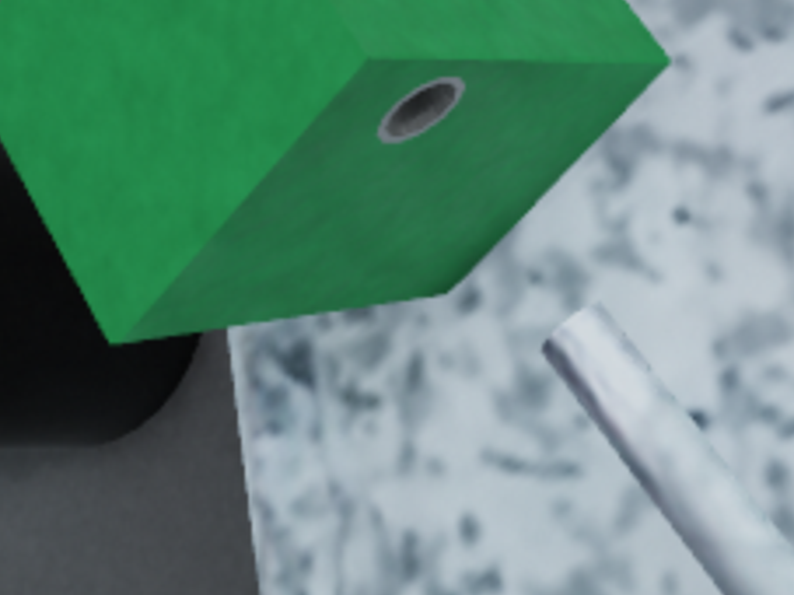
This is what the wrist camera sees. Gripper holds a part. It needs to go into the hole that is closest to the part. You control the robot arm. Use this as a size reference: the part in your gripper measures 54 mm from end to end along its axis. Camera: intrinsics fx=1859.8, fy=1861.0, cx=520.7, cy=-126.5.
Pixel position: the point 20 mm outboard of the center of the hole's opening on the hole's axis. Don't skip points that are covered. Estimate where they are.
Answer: [519, 255]

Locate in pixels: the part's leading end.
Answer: [572, 328]

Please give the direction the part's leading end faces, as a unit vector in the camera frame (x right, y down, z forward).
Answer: [-0.59, -0.68, 0.43]

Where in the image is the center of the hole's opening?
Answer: [421, 110]

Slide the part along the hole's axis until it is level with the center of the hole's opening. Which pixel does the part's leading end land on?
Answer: [414, 94]

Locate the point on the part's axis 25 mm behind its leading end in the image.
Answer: [731, 537]

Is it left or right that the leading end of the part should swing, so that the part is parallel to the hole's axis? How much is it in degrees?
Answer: right, 3°

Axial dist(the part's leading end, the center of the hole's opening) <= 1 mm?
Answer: no

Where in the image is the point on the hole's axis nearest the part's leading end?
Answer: [576, 339]

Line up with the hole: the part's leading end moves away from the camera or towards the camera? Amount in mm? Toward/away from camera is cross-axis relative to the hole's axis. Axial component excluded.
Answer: away, 4 mm

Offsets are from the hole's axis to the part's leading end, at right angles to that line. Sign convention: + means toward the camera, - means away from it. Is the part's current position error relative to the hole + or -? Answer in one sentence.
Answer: The error is +.

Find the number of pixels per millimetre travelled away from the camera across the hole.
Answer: 3.6
